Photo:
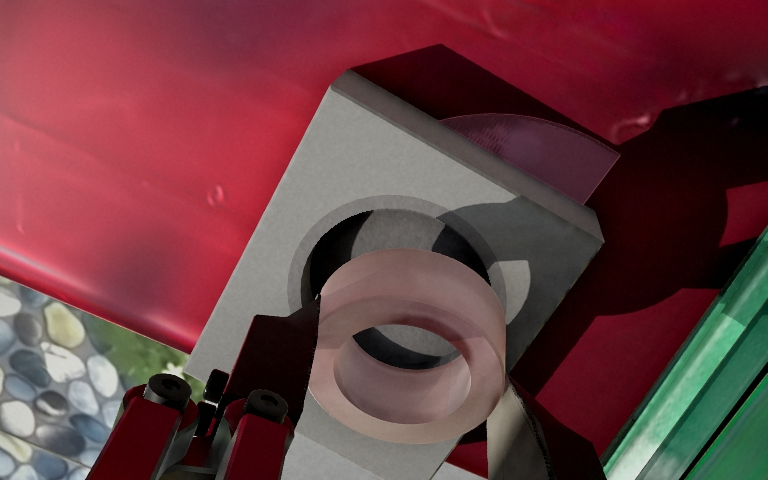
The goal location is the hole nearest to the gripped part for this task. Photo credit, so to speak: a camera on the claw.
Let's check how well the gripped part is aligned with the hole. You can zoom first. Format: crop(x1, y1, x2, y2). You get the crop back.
crop(170, 30, 600, 460)
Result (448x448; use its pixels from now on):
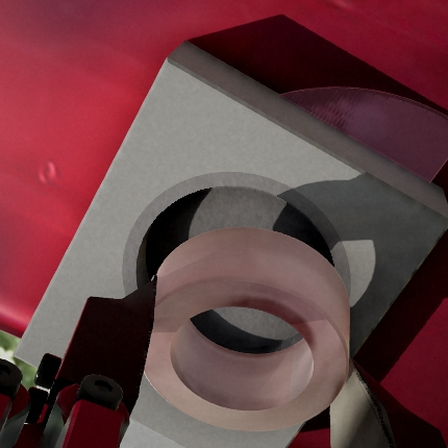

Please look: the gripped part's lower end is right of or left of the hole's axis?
right

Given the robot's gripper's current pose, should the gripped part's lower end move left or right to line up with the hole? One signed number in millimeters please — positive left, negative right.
4.7

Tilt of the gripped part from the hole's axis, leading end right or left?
left

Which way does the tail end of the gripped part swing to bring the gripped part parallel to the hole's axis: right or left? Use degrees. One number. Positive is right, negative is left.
-3.4

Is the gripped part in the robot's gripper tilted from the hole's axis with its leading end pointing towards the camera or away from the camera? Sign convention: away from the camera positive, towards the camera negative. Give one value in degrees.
-13.7
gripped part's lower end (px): (250, 305)
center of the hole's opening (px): (234, 281)
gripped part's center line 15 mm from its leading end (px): (242, 355)
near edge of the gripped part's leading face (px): (273, 229)
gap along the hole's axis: 11.2 mm
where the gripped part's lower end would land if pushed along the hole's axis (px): (255, 282)
